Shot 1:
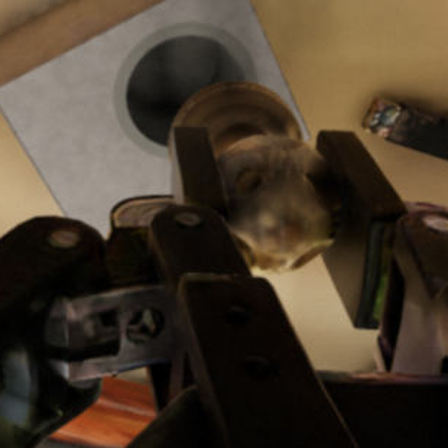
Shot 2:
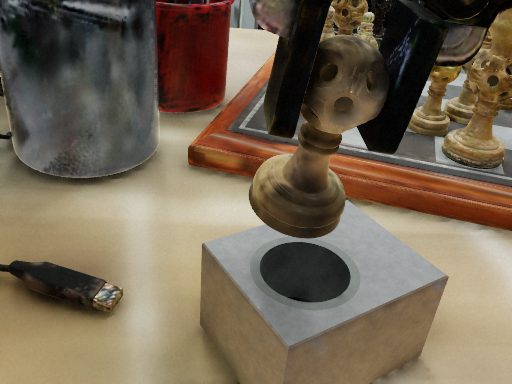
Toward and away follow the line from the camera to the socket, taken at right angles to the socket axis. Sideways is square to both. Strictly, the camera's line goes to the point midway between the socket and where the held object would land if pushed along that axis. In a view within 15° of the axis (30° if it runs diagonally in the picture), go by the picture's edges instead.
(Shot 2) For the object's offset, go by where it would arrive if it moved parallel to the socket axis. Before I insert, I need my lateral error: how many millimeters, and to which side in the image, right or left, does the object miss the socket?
6.8 mm, left
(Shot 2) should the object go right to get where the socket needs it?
yes
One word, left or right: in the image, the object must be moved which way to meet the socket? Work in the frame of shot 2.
right
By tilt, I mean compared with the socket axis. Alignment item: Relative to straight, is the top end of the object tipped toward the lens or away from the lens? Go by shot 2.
The top end is tipped 9° toward the lens.
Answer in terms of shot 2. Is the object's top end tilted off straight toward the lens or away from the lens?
Toward the lens, 9 degrees.
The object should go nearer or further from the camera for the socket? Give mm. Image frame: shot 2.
Nearer, 1.9 mm.
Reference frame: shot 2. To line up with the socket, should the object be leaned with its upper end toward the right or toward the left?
Its upper end should be leaned toward the left.
